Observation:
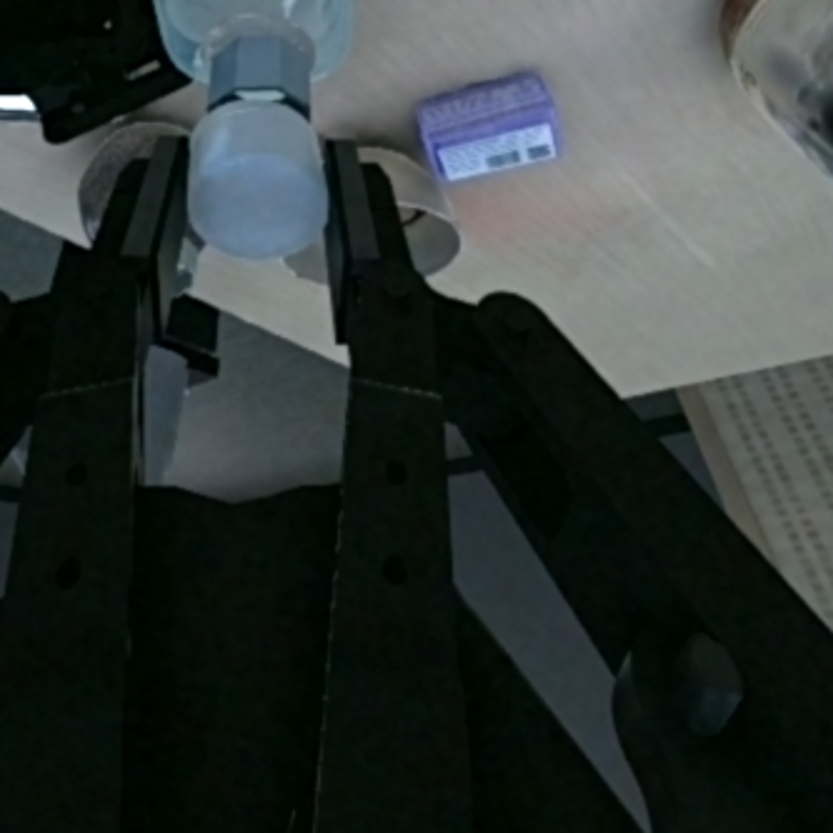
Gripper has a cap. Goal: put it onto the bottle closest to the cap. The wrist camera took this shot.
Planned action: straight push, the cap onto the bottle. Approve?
Not yet. Tilt the cap's rear end 15° to the far side, pivoting on its leading end. Move the cap 4.7 mm to the near side. Then guide it straight on.
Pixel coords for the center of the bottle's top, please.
(259, 120)
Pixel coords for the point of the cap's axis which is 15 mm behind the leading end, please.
(252, 196)
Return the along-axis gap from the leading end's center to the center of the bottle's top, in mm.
5.7
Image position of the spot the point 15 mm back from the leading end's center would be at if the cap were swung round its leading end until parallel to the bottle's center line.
(251, 207)
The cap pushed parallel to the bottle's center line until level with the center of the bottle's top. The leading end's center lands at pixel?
(255, 131)
